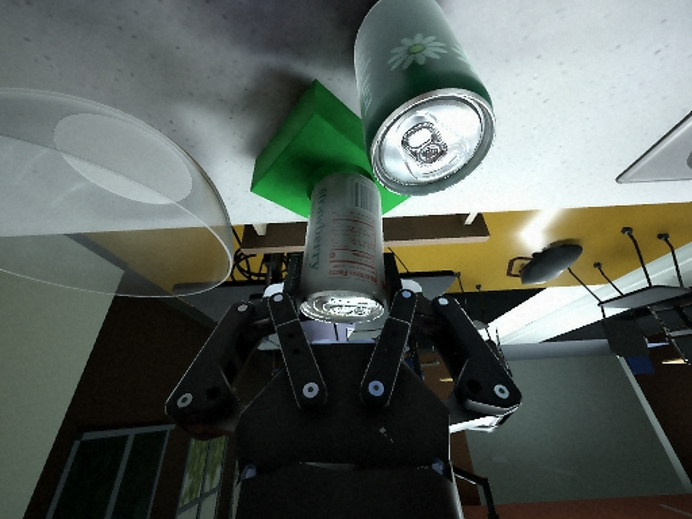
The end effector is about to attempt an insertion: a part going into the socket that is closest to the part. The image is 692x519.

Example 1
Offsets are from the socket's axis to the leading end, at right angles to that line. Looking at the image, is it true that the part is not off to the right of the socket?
No
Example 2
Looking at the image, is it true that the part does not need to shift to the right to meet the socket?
Yes
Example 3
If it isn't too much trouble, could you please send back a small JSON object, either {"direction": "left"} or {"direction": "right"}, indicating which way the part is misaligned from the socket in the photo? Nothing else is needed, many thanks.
{"direction": "right"}
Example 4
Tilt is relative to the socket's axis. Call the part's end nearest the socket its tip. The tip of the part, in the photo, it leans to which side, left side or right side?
right
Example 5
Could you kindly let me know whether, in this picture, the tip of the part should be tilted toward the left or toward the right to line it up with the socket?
The tip should be tilted toward the left.
